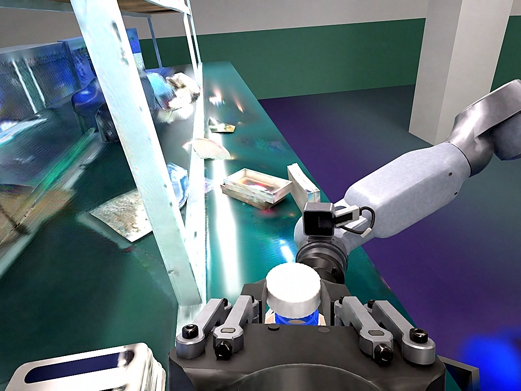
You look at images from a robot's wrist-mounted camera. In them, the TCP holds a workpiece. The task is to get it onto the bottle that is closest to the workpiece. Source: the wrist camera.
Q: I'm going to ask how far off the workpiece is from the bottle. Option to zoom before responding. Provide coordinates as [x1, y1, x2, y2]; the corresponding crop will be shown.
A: [240, 270, 350, 380]
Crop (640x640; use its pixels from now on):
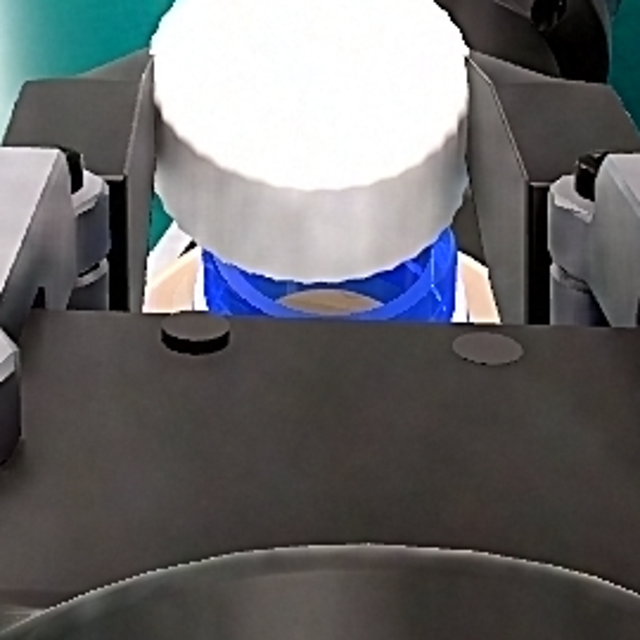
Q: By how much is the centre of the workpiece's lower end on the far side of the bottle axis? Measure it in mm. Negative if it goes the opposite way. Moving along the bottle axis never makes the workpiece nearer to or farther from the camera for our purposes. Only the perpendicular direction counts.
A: -8.6
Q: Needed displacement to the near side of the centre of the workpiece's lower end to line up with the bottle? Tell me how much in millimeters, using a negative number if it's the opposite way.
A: -8.6
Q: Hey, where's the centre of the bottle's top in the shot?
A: (328, 230)
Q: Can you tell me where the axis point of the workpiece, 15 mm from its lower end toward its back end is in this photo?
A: (309, 59)
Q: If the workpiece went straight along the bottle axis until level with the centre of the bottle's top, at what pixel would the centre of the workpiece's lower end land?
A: (310, 285)
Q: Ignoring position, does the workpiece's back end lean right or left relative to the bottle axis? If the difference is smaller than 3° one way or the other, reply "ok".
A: ok
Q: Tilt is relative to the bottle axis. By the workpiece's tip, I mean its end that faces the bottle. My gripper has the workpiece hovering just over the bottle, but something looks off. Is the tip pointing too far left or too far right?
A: Too far left.
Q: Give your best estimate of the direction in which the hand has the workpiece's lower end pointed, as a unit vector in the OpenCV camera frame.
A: [0.04, 0.87, 0.48]
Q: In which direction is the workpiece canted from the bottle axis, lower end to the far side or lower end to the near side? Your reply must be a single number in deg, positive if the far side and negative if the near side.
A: 0.7
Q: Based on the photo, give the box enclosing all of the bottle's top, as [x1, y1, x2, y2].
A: [208, 141, 451, 329]
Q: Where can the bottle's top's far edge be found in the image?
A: (326, 141)
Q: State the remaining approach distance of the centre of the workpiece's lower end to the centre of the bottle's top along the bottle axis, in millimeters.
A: 21.2 mm
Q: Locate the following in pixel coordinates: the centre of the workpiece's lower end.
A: (307, 156)
